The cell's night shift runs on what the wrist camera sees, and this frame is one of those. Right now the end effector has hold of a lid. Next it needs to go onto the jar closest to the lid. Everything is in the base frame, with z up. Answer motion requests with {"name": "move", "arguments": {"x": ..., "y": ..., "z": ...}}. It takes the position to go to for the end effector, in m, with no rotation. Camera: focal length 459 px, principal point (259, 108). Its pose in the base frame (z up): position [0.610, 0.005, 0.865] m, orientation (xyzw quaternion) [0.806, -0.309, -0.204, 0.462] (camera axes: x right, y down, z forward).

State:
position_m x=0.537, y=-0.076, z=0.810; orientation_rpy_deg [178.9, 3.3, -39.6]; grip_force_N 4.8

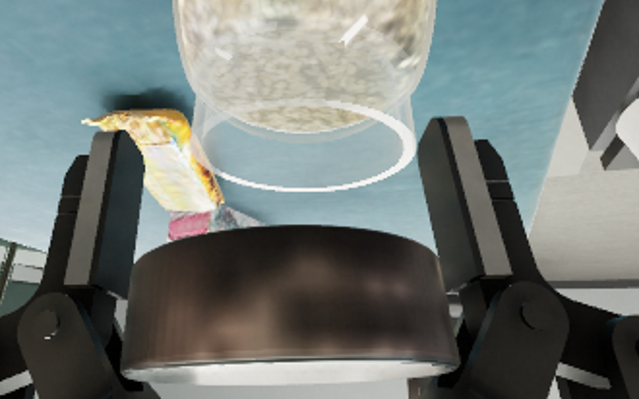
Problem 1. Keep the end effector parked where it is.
{"name": "move", "arguments": {"x": 0.537, "y": -0.076, "z": 0.810}}
